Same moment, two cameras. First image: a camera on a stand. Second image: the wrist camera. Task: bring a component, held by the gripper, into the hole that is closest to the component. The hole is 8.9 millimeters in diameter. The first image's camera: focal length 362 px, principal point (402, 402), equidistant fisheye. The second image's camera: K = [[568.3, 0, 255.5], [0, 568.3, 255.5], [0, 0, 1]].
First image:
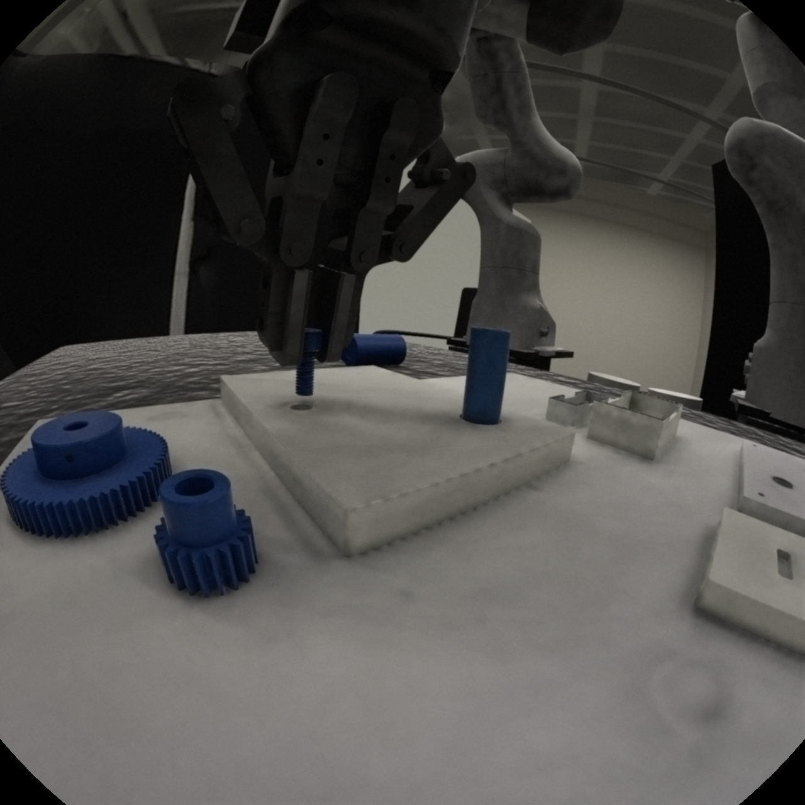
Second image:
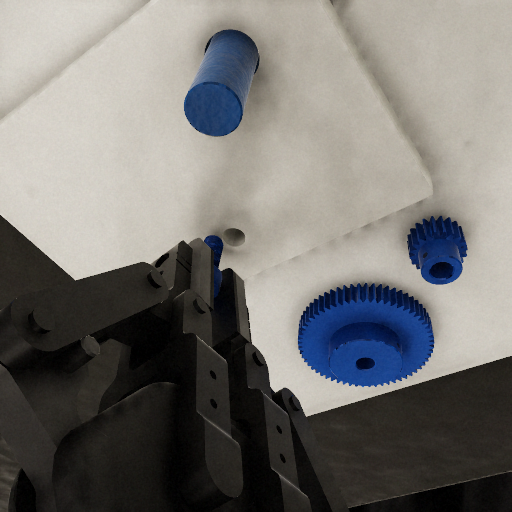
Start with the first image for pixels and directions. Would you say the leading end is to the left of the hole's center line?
no

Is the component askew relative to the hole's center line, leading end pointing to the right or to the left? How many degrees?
left, 1 degree

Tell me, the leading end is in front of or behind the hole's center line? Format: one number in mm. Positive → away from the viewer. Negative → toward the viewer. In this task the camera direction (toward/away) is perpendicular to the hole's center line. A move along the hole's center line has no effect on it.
7

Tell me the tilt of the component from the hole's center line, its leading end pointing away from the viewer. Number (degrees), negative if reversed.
1
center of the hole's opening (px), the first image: (301, 406)
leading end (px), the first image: (304, 393)
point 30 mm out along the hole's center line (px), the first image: (302, 330)
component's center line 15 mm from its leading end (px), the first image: (305, 358)
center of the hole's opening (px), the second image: (233, 237)
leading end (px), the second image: (213, 243)
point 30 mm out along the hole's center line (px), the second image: (222, 291)
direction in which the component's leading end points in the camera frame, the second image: [0.10, -0.63, 0.77]
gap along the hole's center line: 3 mm
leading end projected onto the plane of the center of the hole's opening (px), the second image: (215, 237)
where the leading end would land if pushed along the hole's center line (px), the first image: (304, 401)
